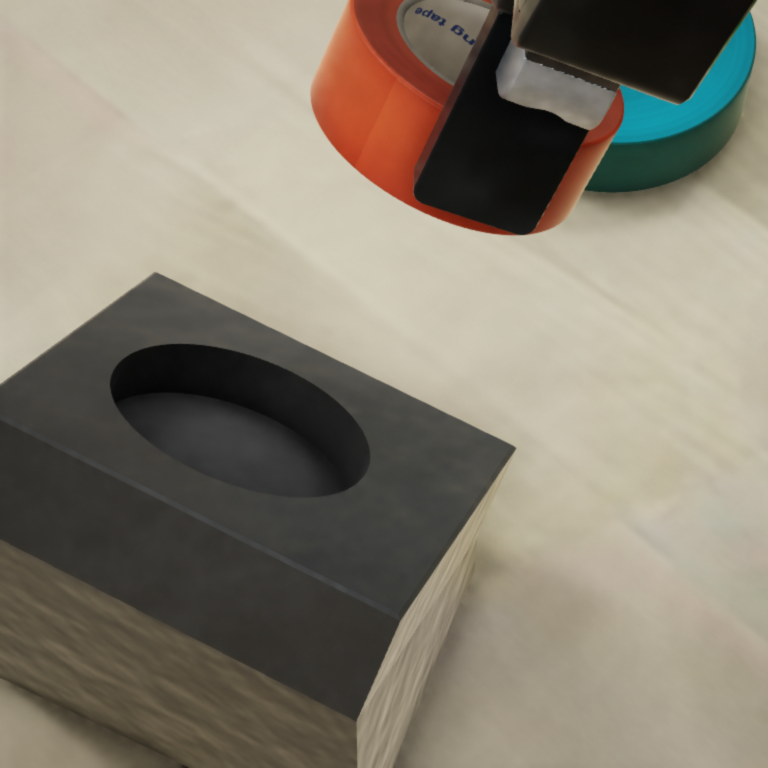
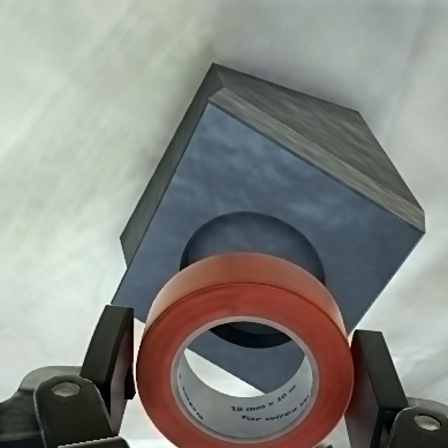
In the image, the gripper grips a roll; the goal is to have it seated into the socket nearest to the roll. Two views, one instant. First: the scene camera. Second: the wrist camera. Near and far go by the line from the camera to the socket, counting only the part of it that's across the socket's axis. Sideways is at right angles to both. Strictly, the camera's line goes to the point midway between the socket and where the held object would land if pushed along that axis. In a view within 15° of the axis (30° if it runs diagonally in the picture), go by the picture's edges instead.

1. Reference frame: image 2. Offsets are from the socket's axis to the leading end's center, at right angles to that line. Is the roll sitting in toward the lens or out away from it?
in

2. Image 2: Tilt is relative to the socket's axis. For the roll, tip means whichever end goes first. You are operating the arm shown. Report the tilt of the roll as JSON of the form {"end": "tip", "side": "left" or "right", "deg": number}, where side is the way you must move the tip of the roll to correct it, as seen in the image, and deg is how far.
{"end": "tip", "side": "right", "deg": 10}

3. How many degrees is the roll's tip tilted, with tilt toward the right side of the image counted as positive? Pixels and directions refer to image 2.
-10°

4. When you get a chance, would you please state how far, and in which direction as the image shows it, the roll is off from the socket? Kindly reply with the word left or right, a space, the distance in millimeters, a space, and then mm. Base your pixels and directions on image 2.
right 6.2 mm

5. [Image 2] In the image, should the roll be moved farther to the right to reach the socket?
No

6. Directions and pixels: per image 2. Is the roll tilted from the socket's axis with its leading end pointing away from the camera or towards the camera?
away

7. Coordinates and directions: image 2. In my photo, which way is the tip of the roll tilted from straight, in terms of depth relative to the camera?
Away from the camera
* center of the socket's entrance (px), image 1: (243, 416)
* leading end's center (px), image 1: (446, 140)
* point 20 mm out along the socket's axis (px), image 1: (275, 330)
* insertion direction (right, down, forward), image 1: [-0.34, 0.84, 0.43]
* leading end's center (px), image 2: (244, 344)
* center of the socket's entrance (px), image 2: (250, 282)
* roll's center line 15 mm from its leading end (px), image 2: (244, 372)
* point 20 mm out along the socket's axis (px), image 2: (239, 306)
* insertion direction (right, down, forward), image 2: [0.21, -0.50, 0.84]
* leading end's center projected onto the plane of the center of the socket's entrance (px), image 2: (285, 249)
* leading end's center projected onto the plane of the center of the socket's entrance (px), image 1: (316, 464)

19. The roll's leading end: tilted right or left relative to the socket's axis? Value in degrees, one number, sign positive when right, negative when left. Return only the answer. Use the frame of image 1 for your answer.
-4
